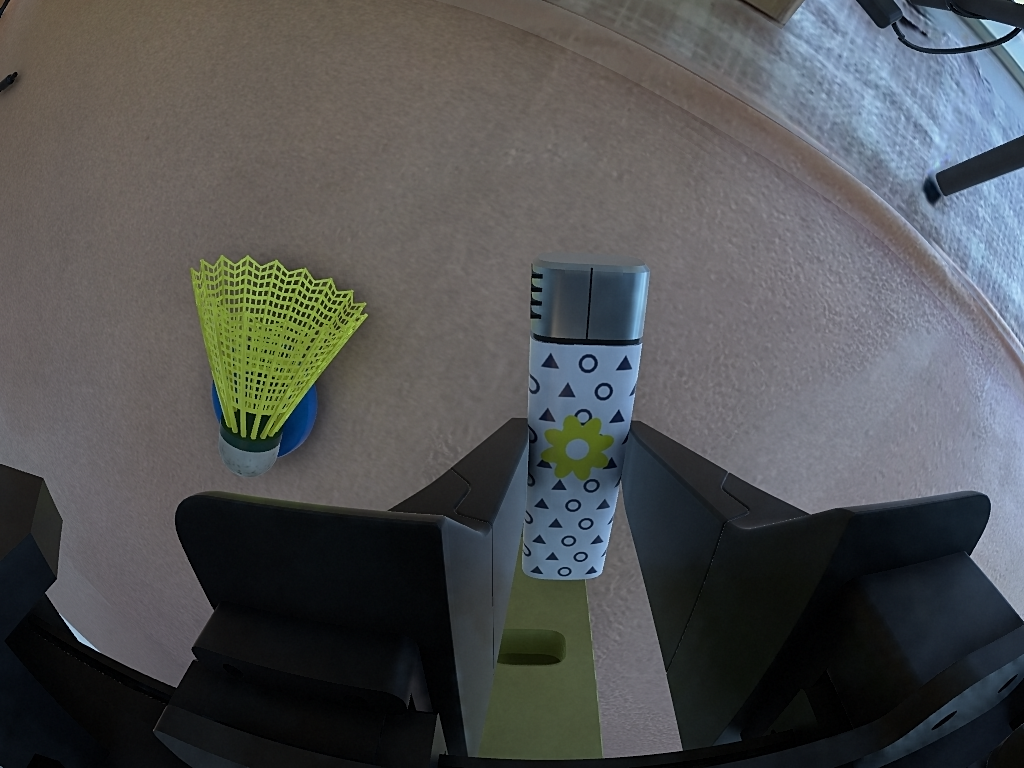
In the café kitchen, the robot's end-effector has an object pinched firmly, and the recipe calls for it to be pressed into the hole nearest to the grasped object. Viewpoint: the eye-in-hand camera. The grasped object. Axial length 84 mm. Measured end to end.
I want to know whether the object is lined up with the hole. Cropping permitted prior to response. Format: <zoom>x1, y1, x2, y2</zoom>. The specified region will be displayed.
<zoom>320, 208, 880, 768</zoom>
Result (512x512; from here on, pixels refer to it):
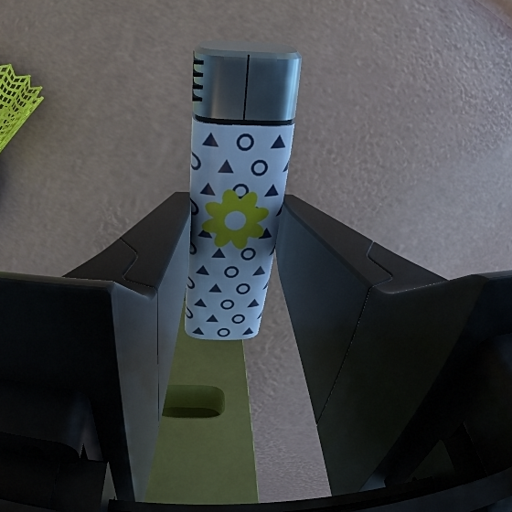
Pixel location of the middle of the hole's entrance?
(188, 401)
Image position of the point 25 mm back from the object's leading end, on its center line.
(228, 267)
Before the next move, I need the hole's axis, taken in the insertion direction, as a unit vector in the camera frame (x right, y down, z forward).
[0.00, 0.89, 0.46]
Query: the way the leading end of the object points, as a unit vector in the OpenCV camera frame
[-0.01, 0.89, 0.46]
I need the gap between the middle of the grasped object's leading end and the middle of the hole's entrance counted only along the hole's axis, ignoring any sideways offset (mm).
25.4
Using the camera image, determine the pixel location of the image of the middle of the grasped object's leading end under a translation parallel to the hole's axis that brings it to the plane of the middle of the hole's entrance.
(215, 373)
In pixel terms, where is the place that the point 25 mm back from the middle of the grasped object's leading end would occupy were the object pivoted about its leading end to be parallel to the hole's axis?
(227, 267)
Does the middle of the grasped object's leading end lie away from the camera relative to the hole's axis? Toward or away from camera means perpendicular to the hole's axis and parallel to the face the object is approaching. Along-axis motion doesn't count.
Yes
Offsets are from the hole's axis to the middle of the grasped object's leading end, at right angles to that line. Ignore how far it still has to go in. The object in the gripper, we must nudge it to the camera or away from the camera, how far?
To the camera, 12.6 mm.
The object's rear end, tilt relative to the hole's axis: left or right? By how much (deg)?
0 degrees
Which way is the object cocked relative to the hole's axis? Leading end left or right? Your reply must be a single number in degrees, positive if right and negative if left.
0
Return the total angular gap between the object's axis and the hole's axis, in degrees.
0
